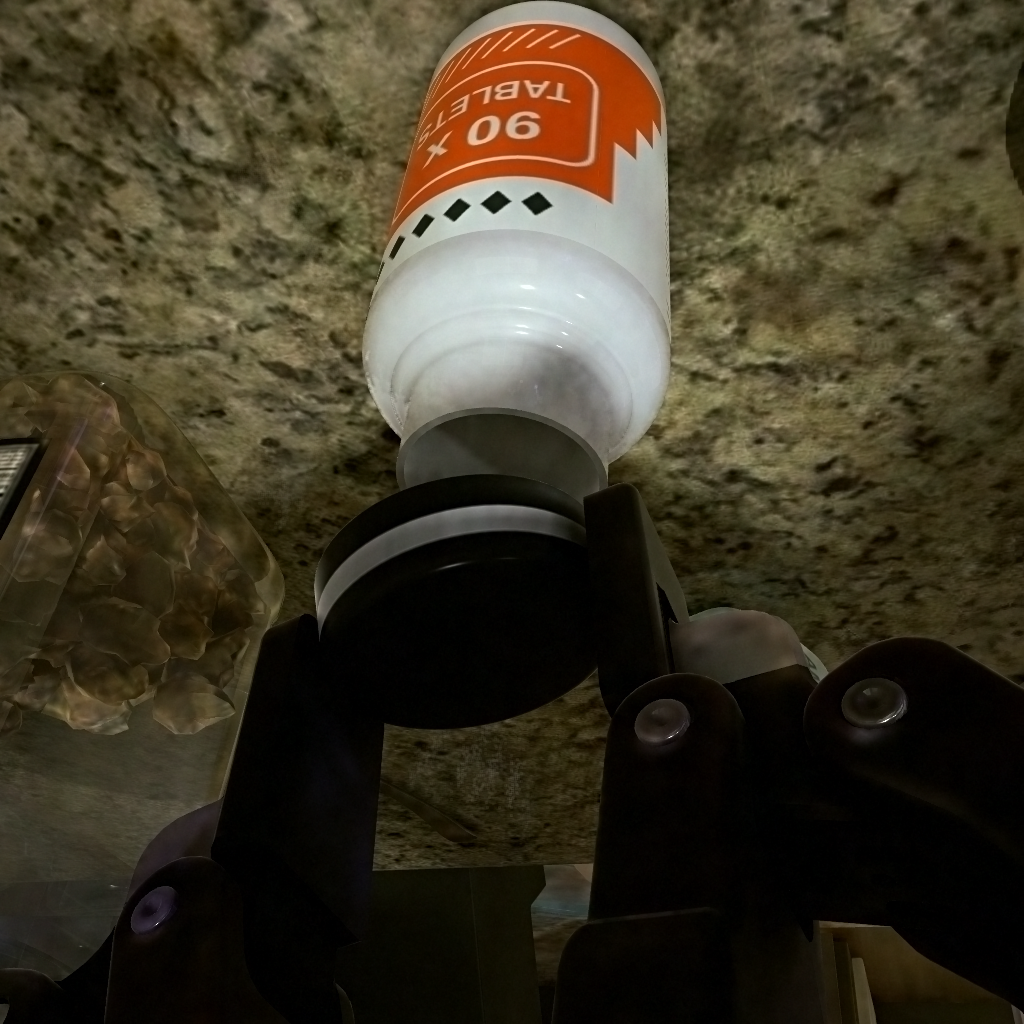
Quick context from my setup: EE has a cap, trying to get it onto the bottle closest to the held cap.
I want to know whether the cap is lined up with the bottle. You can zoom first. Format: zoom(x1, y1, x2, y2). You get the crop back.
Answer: zoom(200, 180, 720, 700)
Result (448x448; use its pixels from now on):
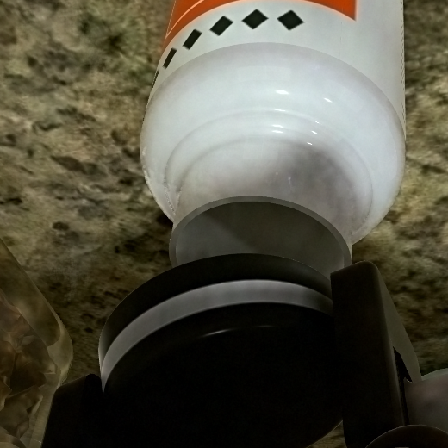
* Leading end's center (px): [224, 337]
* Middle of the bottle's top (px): [259, 260]
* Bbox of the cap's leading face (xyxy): [99, 251, 344, 407]
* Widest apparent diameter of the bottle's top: 183 px
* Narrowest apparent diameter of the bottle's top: 119 px
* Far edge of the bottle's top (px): [251, 315]
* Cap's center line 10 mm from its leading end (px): [234, 387]
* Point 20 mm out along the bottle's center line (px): [247, 356]
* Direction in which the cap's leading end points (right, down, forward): [-0.20, -0.75, 0.64]
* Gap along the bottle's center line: 16.2 mm
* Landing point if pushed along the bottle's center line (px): [235, 261]
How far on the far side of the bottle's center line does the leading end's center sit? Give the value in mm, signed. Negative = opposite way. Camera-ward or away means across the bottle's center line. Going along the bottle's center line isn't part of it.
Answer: 1.0
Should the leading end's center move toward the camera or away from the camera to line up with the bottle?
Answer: Toward
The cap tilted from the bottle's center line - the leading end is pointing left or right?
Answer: Left
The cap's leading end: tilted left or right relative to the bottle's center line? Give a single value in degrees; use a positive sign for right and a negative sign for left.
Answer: -16
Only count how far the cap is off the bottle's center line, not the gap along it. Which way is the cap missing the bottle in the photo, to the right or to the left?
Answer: It's missing it to the left.
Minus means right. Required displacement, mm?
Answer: -4.2 mm
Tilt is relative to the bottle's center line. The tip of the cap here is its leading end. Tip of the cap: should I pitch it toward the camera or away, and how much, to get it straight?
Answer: Toward, 3°
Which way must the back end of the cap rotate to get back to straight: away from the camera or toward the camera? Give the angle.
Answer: Away from the camera, 3°
